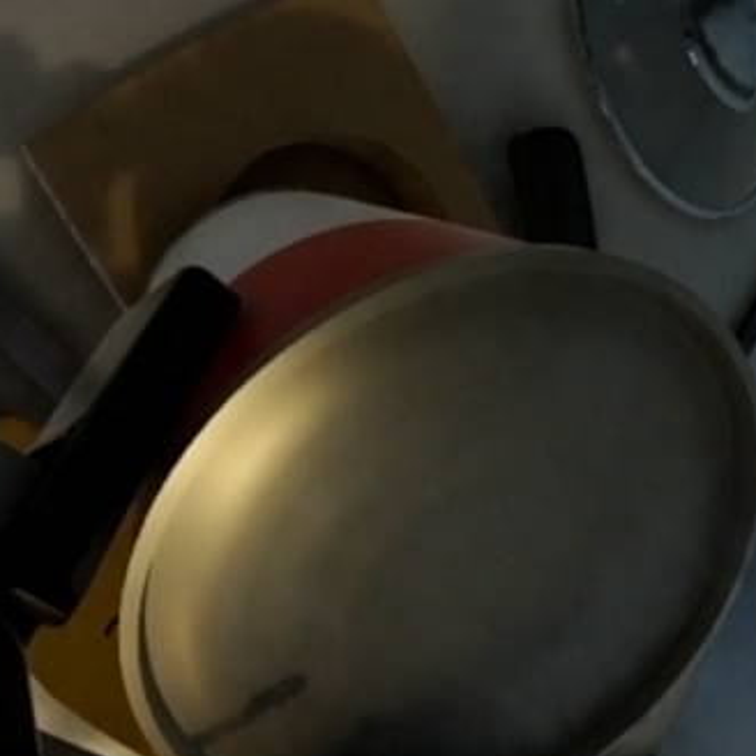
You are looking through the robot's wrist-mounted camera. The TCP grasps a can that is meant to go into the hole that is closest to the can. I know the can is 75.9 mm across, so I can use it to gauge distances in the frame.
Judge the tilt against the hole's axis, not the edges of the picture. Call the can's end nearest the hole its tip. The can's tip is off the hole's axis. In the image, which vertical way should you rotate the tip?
Down

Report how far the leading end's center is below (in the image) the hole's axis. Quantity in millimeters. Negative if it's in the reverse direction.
20

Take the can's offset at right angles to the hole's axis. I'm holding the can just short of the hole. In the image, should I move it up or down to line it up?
up

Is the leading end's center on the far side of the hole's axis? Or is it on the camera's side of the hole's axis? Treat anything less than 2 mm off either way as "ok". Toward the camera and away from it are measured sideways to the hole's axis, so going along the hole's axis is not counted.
camera's side

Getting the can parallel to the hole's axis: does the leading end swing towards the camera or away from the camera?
towards

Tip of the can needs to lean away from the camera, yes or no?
No

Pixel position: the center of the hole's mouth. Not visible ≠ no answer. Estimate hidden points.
(339, 272)

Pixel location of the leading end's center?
(290, 341)

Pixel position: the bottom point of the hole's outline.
(311, 411)

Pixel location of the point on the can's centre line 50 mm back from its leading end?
(344, 414)

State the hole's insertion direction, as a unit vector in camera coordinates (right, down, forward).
[-0.42, -0.08, 0.90]

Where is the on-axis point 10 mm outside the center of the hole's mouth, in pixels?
(354, 274)

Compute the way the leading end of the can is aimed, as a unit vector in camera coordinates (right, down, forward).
[-0.27, -0.22, 0.94]

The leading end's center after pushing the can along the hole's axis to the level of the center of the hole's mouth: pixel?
(275, 336)

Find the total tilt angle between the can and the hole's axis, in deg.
12°

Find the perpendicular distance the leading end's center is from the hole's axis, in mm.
25 mm
